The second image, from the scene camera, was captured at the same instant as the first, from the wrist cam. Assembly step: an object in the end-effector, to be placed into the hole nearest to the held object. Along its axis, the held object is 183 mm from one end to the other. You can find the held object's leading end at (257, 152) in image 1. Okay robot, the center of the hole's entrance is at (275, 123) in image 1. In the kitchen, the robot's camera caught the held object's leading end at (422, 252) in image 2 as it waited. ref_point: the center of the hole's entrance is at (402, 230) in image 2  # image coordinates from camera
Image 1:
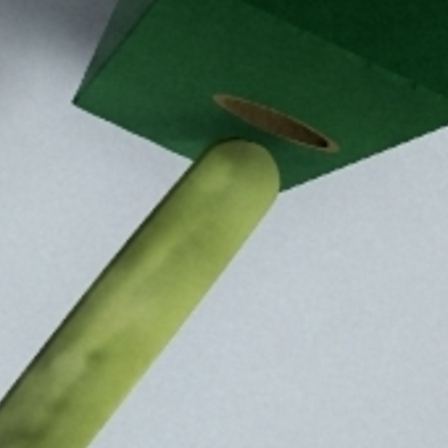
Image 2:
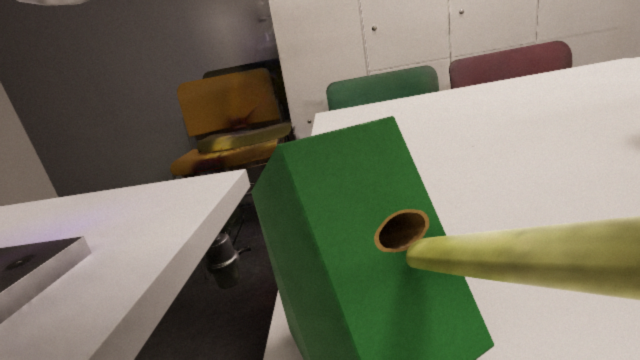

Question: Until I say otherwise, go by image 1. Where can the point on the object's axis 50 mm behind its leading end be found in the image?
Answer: (47, 419)
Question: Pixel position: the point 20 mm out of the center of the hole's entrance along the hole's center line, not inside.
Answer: (217, 251)
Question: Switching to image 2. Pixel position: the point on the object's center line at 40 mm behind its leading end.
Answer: (541, 252)
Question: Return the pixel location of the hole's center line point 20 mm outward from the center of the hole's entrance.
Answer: (456, 218)
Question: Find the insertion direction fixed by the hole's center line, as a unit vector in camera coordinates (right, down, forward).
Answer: [-0.33, 0.27, 0.90]
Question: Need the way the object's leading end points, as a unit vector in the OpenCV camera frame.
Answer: [-0.10, 0.22, 0.97]
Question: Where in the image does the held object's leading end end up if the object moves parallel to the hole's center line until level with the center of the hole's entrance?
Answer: (415, 252)
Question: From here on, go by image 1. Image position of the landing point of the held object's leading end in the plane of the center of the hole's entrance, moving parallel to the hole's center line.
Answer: (265, 134)
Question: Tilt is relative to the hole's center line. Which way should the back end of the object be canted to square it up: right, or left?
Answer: It should be canted right.
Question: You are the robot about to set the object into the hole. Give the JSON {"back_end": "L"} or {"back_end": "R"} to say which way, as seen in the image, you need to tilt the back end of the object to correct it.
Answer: {"back_end": "R"}
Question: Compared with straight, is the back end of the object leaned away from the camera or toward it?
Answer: Toward the camera
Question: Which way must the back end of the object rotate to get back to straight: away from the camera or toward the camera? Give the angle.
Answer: Away from the camera, 5°
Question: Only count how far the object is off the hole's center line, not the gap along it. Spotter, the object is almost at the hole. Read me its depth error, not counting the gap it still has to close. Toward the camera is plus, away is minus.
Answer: -6.9 mm
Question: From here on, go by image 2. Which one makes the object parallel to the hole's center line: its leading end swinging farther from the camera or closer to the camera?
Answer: Closer
